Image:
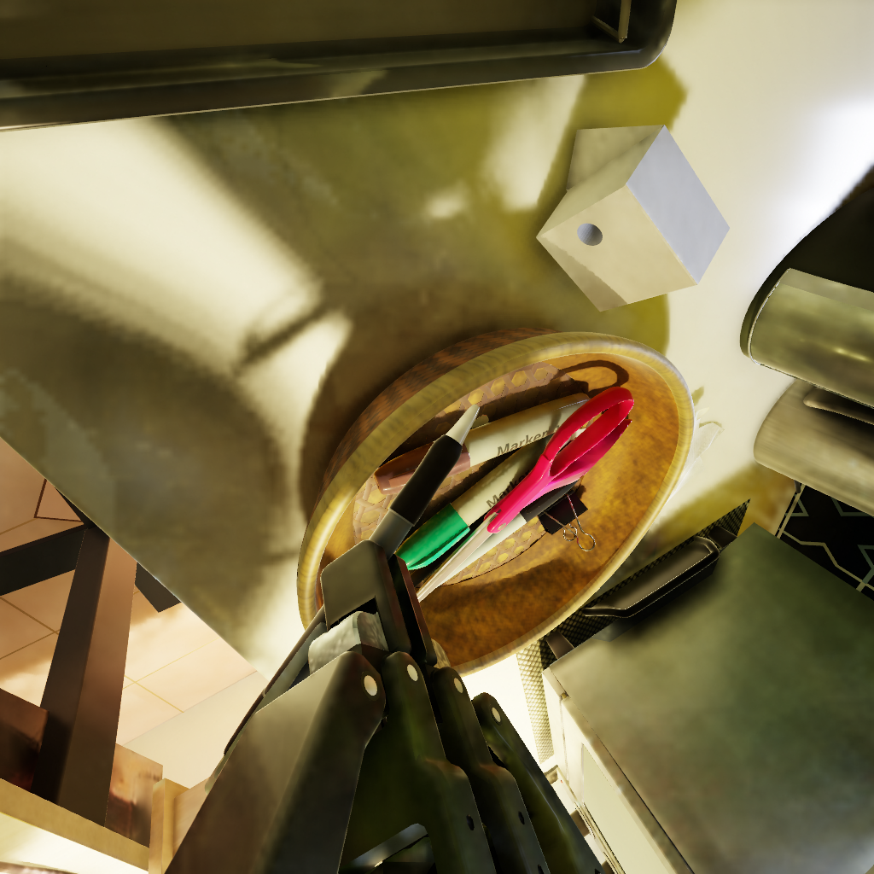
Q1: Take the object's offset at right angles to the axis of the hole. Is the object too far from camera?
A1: No
